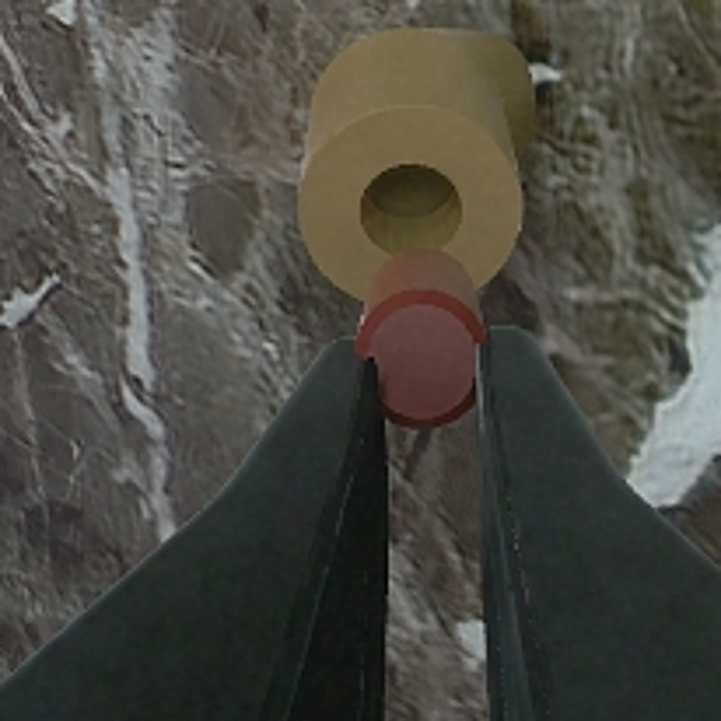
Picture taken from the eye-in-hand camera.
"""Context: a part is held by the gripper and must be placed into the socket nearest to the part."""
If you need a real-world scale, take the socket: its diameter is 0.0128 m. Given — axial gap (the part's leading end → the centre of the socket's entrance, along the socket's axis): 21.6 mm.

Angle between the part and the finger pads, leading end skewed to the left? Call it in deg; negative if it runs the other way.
2

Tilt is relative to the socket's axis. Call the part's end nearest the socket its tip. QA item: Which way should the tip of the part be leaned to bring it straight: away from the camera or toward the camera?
The tip should be leaned 22° toward the camera.

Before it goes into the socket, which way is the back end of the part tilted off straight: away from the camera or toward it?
The back end is tilted 22° toward the camera.

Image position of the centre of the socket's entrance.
(410, 211)

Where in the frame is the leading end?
(421, 301)

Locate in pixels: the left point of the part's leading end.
(367, 303)

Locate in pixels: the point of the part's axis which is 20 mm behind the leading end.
(421, 335)

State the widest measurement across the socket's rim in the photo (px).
103

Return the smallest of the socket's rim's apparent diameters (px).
93

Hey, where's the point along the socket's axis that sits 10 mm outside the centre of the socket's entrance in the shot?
(412, 250)

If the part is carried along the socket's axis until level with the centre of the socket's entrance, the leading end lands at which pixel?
(416, 209)
